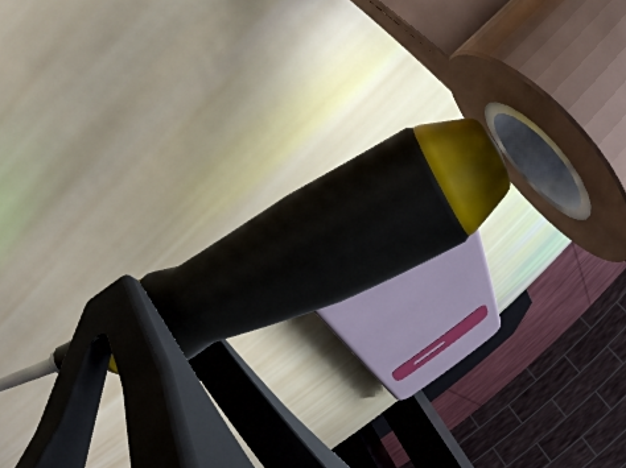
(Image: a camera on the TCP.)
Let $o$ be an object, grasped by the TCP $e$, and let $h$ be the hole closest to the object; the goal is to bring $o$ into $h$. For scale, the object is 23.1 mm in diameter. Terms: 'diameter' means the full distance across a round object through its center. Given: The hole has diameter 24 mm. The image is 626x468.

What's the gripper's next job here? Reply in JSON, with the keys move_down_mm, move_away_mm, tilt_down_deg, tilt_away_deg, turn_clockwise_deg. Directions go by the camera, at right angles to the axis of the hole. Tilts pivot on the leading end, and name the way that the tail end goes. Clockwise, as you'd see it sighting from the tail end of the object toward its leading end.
{"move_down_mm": 6.6, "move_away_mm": 7.7, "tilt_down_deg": 14, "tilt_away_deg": -12, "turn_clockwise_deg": 0}
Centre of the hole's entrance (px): [536, 162]
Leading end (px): [499, 148]
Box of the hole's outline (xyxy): [493, 113, 580, 209]
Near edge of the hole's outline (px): [552, 148]
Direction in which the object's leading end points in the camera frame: [0.79, -0.48, -0.39]
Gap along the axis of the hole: 5.9 mm
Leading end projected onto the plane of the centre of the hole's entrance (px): [522, 127]
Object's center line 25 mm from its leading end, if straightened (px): [395, 243]
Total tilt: 19°
